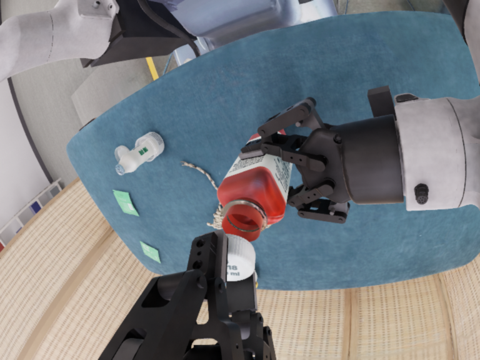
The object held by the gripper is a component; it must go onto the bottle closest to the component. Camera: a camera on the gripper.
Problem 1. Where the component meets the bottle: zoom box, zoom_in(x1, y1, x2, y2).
zoom_in(180, 170, 300, 290)
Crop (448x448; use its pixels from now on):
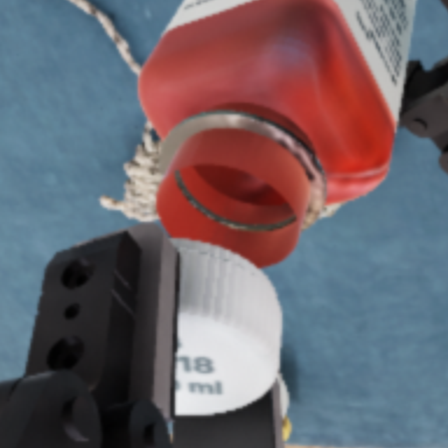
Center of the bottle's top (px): [240, 182]
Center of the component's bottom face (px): [181, 297]
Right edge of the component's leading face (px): [273, 317]
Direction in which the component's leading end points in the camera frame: [0.08, -0.57, 0.82]
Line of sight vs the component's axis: 55°
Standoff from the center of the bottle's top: 42.6 mm
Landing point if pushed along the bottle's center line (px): [237, 161]
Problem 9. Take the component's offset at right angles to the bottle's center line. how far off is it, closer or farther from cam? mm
closer, 6.6 mm
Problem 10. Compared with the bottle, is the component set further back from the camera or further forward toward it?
Further forward
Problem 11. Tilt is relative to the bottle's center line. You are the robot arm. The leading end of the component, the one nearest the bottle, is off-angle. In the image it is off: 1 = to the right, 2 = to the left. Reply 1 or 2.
2
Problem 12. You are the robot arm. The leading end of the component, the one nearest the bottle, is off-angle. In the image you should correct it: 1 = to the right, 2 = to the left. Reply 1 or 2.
1
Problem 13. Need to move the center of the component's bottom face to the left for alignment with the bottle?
No
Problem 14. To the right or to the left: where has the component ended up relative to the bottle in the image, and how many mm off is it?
To the left, 2.7 mm
